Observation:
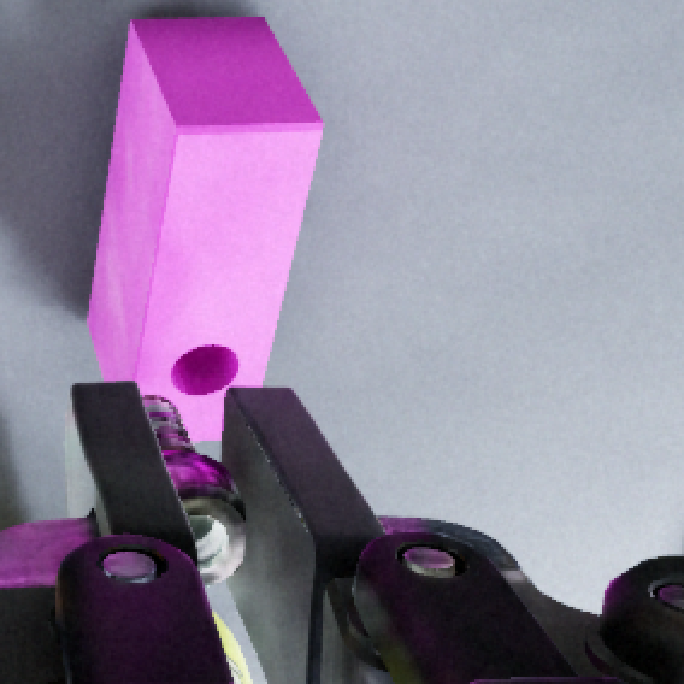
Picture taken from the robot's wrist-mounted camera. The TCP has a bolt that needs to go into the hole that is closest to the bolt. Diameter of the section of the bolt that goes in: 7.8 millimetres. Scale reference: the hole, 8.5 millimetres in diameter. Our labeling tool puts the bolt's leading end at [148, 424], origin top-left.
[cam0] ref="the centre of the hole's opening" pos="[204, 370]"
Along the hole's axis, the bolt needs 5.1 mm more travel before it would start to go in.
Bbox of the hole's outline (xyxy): [170, 344, 239, 395]
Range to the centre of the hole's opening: 18.5 cm
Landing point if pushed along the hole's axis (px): [138, 393]

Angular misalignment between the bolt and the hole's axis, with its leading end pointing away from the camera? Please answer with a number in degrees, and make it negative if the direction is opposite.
17.1

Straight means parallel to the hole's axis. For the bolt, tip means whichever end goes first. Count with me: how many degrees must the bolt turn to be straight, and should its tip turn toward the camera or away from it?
17.1 degrees, toward the camera.

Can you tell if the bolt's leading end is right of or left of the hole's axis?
Left

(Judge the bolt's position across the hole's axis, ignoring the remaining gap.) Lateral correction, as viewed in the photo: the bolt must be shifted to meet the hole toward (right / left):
Right
